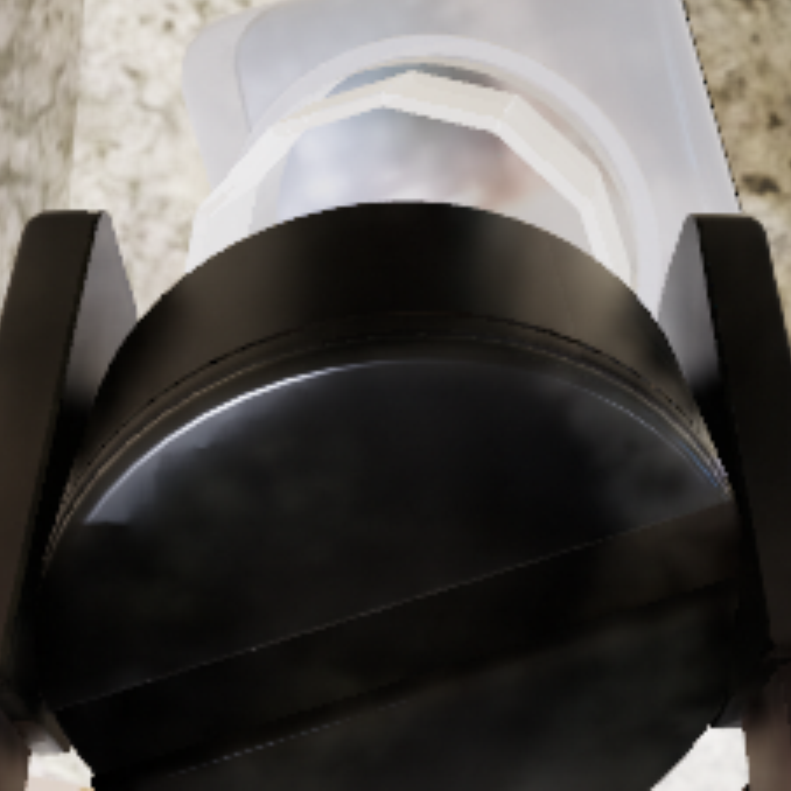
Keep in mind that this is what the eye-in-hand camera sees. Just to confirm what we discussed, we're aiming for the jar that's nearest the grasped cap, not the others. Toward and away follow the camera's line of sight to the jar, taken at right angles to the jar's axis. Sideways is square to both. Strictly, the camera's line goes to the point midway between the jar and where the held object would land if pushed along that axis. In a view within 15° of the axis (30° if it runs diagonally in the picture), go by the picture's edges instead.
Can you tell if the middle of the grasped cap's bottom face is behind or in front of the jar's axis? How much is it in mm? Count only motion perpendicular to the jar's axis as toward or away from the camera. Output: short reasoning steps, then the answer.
Leading end at (396, 461), jar at (396, 320)
Gap along the axis ≈ 16.4 mm
Pushed straight on, it lands at (430, 388)
Its miss has a component of 42.3 px away from the viewer
Scale that way ≈ 9.26 px/mm
Offset = 42.3 / 9.26 = 4.6 mm
So: 4.6 mm behind
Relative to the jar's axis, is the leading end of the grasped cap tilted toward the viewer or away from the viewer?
Toward
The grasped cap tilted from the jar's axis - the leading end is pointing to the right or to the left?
Left
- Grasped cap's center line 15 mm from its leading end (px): (402, 594)
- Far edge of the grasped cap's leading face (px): (269, 670)
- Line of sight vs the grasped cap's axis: 40°
